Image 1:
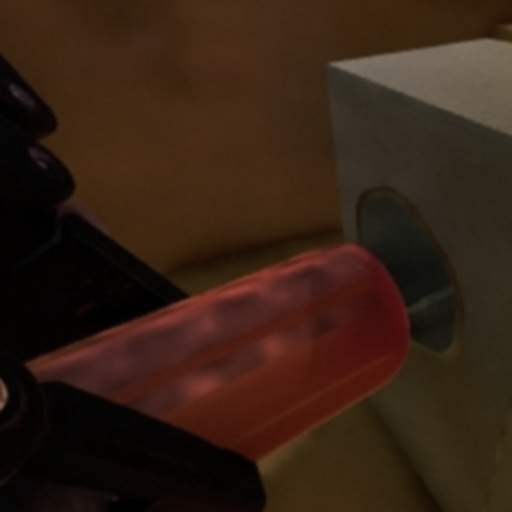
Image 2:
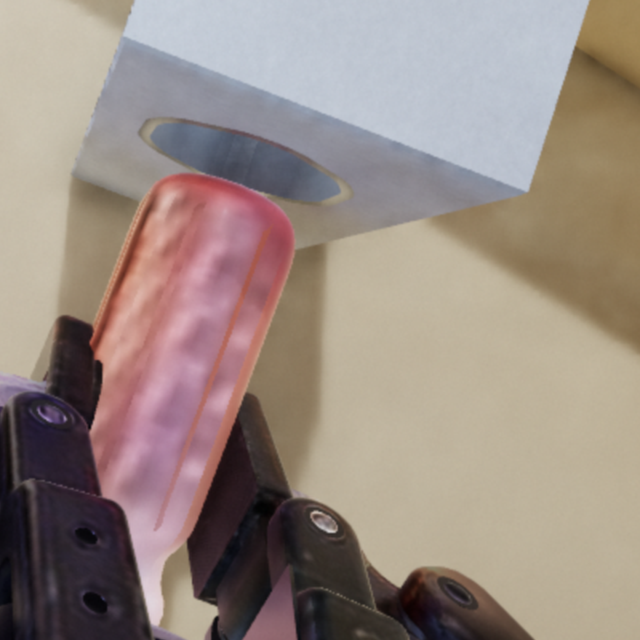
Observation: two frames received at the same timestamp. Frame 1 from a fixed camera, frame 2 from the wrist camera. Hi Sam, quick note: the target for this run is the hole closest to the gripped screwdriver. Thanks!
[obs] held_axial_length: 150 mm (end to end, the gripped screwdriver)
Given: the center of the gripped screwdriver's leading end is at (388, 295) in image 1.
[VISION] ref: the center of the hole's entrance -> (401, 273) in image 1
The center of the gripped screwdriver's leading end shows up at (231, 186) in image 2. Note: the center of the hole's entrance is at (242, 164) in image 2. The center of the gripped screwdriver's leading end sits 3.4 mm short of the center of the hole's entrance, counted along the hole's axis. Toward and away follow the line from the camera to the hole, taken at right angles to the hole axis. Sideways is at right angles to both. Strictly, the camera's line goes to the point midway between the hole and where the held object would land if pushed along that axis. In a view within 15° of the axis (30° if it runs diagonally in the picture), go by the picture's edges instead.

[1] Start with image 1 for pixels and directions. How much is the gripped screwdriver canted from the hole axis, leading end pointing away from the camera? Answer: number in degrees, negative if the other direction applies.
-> -1

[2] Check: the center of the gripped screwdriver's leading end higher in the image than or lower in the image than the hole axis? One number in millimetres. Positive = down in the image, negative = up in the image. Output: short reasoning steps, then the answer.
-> Leading end at (388, 295), hole at (401, 273)
Gap along the axis ≈ 3.4 mm
Pushed straight in, it lands at (402, 288)
Its miss has a component of 13.6 px down in the image
Scale that way ≈ 4.86 px/mm
Offset = 13.6 / 4.86 = 2.8 mm
Answer: 2.8

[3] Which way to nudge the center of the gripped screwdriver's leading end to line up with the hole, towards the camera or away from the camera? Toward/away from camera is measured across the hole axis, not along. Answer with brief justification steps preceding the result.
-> Image 1: leading end at (388, 295), hole at (401, 273)
Image 2: leading end at (231, 186), hole at (242, 164)
Let g be the gap along the axis, d the offset away from image 1's camera, and s the offset downward in image 1
s ≈ 2.8 mm
In image 1 it looks 4.3 mm out along the axis: 0.91 g + 0.42 d - 0.01 s = 4.3
In image 2 it looks -0.5 mm across the axis (right is positive): -0.79 d + 0.61 s = -0.5
Solving: g = 3.5 mm, d = 2.8 mm
Answer: towards
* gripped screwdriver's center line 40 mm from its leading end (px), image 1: (181, 396)
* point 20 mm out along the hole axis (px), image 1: (311, 315)
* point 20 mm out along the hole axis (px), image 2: (204, 272)
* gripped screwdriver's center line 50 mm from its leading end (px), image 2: (132, 453)
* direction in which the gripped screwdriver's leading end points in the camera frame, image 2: [0.36, -0.93, 0.07]
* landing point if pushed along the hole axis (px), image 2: (238, 168)

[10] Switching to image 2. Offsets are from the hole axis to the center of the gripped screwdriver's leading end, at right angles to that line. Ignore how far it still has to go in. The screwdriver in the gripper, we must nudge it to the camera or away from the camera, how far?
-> To the camera, 3.9 mm.

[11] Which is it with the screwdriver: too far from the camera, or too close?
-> Too far from the camera, 3.9 mm.
